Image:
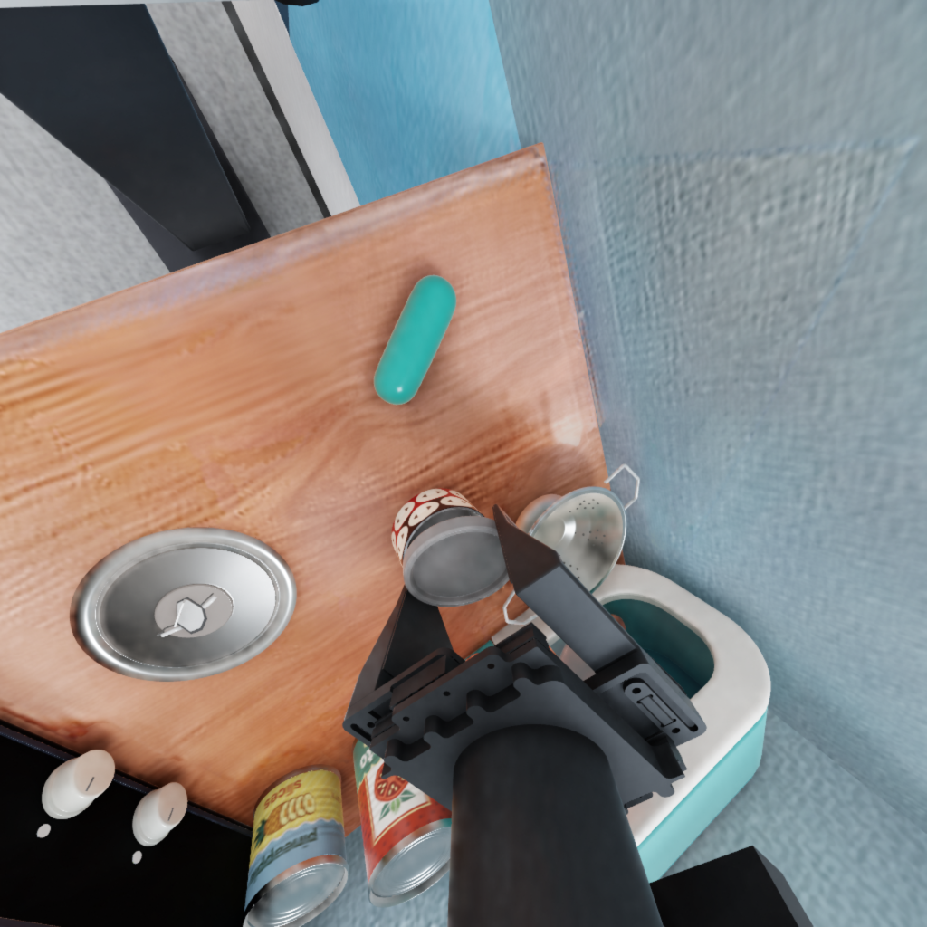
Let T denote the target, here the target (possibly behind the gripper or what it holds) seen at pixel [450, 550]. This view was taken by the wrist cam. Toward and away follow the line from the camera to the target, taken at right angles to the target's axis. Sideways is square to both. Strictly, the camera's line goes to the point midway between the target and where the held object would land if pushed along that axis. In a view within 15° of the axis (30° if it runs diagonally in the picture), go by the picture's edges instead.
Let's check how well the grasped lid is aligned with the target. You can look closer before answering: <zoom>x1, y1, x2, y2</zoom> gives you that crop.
<zoom>350, 430, 600, 680</zoom>
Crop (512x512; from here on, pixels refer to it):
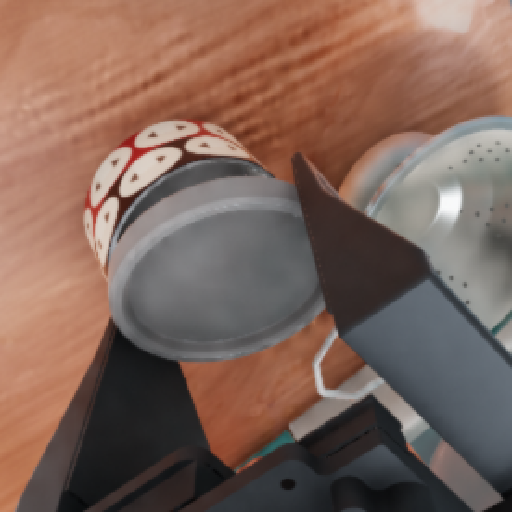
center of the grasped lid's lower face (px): (225, 262)
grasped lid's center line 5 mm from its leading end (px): (228, 276)
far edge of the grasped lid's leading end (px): (269, 319)
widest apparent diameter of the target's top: 203 px
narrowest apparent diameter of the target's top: 156 px
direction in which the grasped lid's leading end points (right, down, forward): [-0.21, -0.54, 0.81]
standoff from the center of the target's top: 19 mm
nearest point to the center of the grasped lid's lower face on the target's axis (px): (229, 282)
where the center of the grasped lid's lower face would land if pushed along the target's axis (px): (200, 228)
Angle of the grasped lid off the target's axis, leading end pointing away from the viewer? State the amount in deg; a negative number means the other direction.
-7
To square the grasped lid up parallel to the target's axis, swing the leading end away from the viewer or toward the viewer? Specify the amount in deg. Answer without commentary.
away, 7°
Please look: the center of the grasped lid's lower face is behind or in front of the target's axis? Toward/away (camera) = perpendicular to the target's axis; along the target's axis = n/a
in front
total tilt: 18°
